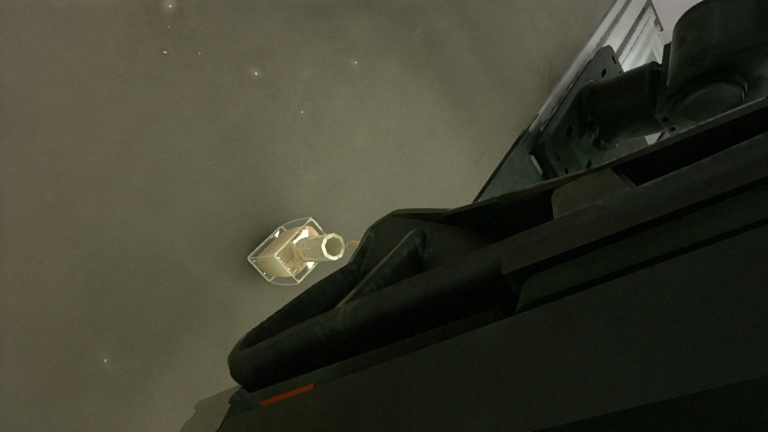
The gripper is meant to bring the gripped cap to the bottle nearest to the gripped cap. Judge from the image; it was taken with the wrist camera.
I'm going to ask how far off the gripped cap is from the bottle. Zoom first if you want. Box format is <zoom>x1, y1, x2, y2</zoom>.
<zoom>290, 180, 390, 280</zoom>
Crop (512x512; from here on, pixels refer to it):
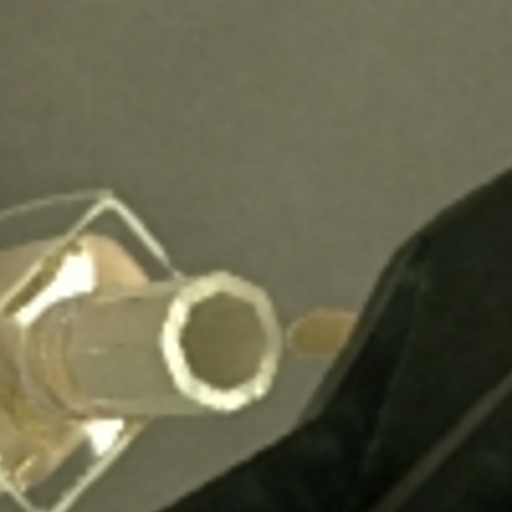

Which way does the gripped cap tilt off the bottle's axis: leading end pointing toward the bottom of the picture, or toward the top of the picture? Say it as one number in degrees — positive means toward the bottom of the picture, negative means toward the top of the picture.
-5

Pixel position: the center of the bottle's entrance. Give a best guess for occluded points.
(223,341)

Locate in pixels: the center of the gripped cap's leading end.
(298,332)

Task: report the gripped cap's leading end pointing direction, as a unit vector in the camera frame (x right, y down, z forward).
[-0.55, 0.02, 0.84]

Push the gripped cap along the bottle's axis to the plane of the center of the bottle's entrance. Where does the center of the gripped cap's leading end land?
(285,333)

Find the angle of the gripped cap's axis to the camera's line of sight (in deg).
28°

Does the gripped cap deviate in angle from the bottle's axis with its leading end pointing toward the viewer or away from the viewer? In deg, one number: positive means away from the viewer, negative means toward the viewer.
3

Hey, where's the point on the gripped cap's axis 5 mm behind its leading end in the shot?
(328,334)

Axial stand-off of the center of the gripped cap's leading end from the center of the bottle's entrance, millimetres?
2.0 mm

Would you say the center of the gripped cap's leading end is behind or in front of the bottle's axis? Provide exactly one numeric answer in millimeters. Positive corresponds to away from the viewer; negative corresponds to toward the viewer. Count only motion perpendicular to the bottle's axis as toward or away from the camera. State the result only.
5.9

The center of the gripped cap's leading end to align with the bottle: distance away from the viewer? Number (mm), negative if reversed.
-5.9
